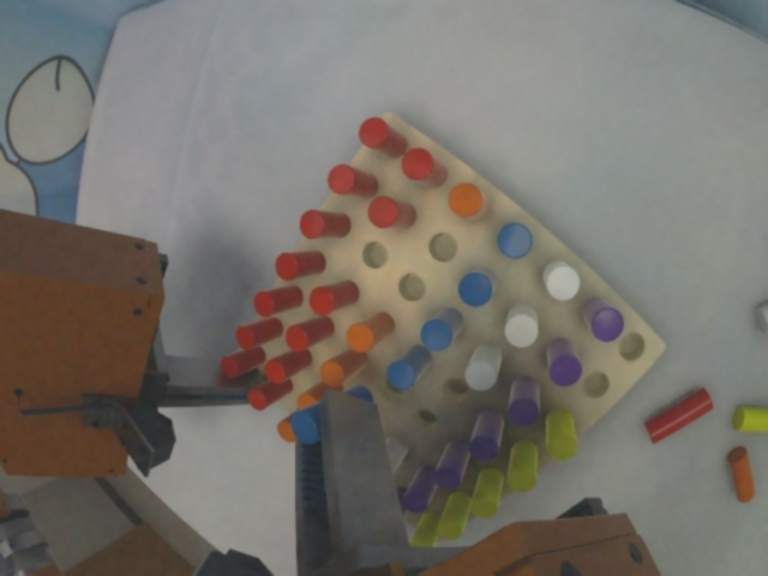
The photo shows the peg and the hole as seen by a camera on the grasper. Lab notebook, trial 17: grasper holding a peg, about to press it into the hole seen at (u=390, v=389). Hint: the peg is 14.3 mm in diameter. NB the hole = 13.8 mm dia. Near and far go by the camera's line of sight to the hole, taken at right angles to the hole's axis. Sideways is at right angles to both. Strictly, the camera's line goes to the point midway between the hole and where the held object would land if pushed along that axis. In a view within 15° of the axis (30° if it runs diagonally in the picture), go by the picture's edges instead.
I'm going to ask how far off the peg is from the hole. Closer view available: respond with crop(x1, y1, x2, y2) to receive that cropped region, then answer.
crop(310, 310, 470, 470)
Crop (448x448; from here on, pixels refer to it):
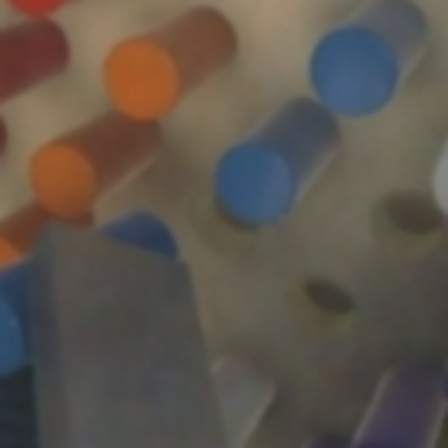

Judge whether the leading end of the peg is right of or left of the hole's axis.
left

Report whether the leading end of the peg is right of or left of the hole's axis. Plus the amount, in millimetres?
6.6 mm left

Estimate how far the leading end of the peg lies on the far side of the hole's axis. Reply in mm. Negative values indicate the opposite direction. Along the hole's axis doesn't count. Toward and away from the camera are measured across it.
-6.7

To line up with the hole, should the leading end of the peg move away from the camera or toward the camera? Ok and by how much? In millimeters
6.7 mm away

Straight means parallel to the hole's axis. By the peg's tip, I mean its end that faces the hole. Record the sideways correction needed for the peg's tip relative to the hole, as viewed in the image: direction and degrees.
Left, 10°

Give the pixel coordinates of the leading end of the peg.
(144, 250)

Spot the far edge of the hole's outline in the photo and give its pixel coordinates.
(203, 243)

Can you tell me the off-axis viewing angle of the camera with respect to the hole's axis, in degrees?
31

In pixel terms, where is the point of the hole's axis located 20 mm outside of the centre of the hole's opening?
(185, 262)

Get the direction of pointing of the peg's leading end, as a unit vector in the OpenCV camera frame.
[0.51, -0.05, 0.86]

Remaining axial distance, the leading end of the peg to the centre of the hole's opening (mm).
36.2 mm

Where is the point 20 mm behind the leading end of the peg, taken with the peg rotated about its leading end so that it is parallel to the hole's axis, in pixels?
(89, 300)
